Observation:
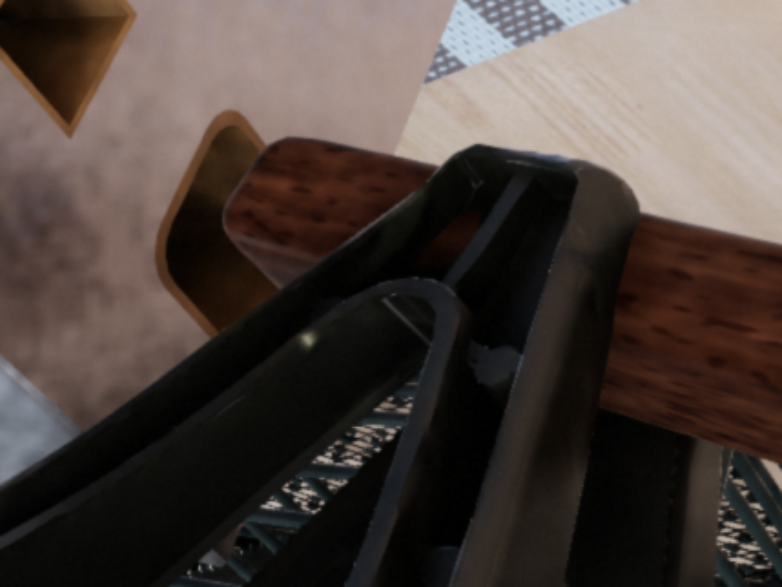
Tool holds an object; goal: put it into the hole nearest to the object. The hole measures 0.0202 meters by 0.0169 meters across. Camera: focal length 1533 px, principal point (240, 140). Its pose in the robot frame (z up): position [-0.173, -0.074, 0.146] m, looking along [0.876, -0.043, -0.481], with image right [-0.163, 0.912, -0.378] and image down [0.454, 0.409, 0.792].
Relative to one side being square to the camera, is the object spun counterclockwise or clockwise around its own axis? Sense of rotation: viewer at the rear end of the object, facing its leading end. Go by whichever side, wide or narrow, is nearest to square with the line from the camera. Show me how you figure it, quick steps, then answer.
Across its leading end, its midline runs from (252, 268) to (316, 173)
Square to the camera, that would run from (268, 277) to (300, 163)
So it's rolled about 24° clockwise
Answer: clockwise
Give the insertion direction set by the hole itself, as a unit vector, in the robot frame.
[0.64, -0.77, 0.00]
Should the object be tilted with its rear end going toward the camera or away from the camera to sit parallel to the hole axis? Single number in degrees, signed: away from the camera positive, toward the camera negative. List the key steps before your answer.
If it were straight, the object would be seen about 55° from end-on
It's seen about 41° from end-on
Its rear end leans 55 - 41 = 14° toward the camera, so its leading end points away from the camera
Answer: 14
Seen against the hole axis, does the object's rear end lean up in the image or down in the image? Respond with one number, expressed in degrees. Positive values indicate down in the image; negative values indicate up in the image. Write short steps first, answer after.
Leading end at (284, 220)
30 mm back along its center line: (549, 293)
If it were straight, that would be at (613, 242)
The difference has a component of 55.8 px down in the image
At about 13.71 px/mm, that's 55.8 / 13.71 = 4.1 mm
Its rear end leans asin(4.1 / 30) = 8° that way, so its leading end points up in the image
Answer: 8
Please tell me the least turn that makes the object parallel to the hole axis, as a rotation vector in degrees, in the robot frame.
[-11, -9, -8]
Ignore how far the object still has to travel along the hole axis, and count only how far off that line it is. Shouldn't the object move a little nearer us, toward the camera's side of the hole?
No
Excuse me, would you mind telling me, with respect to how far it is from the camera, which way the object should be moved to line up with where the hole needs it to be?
Farther from the camera
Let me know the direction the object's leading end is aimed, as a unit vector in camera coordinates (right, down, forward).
[-0.61, -0.13, 0.78]
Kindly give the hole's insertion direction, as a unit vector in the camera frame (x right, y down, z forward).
[-0.80, -0.02, 0.59]
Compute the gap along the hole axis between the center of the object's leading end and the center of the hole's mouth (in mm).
10.1 mm
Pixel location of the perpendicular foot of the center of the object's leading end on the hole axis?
(333, 252)
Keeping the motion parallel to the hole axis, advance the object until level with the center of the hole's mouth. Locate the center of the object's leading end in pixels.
(192, 214)
